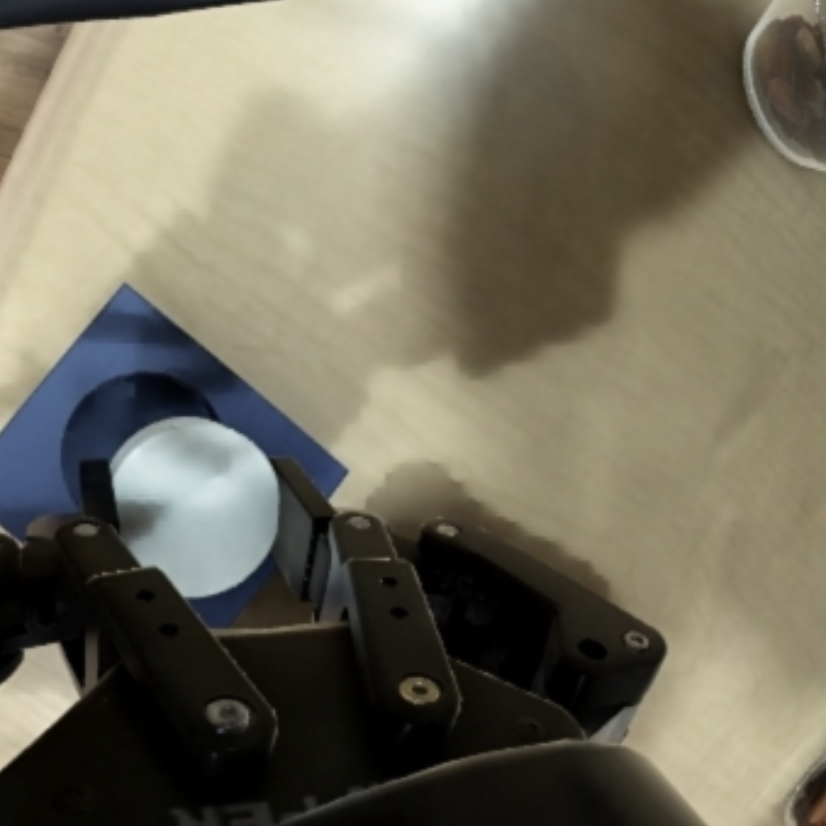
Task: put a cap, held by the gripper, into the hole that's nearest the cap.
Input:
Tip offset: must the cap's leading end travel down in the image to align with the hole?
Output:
no
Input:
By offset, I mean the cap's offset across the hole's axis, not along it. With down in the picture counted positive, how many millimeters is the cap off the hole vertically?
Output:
11.7 mm
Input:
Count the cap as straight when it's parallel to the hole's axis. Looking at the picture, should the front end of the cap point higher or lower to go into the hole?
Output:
lower
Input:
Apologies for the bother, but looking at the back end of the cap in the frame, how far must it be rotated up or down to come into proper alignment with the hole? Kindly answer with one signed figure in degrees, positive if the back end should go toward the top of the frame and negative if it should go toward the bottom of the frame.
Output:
+6°
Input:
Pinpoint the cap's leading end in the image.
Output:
[184, 499]
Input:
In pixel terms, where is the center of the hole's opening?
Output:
[145, 455]
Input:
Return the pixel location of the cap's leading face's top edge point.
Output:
[185, 416]
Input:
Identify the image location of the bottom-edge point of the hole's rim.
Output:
[144, 538]
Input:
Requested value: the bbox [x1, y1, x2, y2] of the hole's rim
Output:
[60, 371, 227, 538]
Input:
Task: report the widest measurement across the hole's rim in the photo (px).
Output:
168
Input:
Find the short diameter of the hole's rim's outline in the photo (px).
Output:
165
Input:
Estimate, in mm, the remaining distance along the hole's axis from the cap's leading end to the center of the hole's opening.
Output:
Unclear from nearly end-on: roughly 0 to 7 mm. A side view would help.
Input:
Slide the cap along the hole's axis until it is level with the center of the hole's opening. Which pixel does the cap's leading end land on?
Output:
[181, 498]
